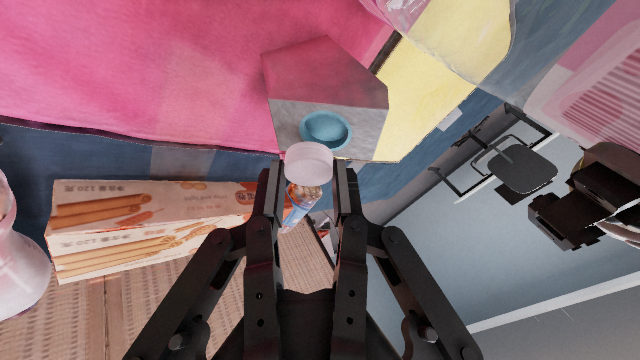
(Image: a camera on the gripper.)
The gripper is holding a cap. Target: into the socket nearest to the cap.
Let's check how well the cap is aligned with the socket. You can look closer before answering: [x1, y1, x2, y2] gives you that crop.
[250, 100, 370, 220]
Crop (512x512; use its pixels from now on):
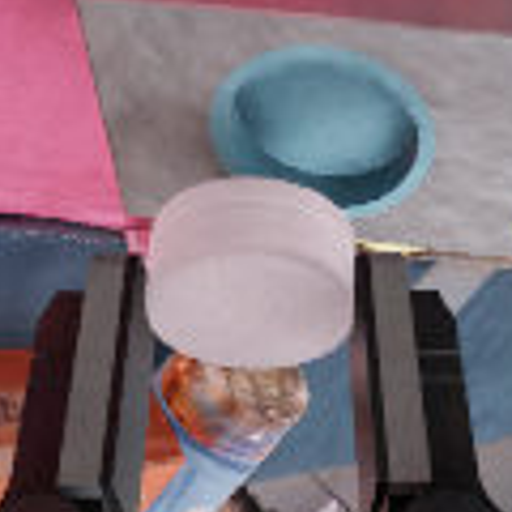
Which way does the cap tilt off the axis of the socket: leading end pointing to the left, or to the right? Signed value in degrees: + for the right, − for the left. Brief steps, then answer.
Leading end at (253, 243)
10 mm back along its center line: (251, 295)
If it were straight, that would be at (242, 291)
The difference has a component of 9.2 px to the right
At about 6.47 px/mm, that's 9.2 / 6.47 = 1.4 mm
Its tail end leans asin(1.4 / 10) = 8° that way, so its leading end points to the left
Answer: -8
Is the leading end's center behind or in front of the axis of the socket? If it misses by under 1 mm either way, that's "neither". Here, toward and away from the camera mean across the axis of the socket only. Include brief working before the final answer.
Leading end at (253, 243), socket at (320, 141)
Gap along the axis ≈ 23.3 mm
Pushed straight in, it lands at (276, 143)
Its miss has a component of 11.5 px away from the viewer
Scale that way ≈ 4.25 px/mm
Offset = 11.5 / 4.25 = 2.7 mm
Answer: behind
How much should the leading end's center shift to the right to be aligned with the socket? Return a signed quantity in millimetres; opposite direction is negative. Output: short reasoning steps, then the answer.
Leading end at (253, 243), socket at (320, 141)
Gap along the axis ≈ 23.3 mm
Pushed straight in, it lands at (276, 143)
Its miss has a component of 42.5 px to the left
Scale that way ≈ 5.73 px/mm
Offset = 42.5 / 5.73 = 7.4 mm
Answer: 7.4
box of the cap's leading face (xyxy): [152, 176, 354, 297]
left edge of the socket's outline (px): (224, 119)
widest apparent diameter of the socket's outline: 196 px
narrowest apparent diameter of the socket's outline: 147 px
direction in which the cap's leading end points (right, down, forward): [0.01, -0.87, 0.50]
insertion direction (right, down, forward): [0.14, -0.82, 0.56]
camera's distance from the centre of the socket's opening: 15.6 cm
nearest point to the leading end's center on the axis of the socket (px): (301, 242)
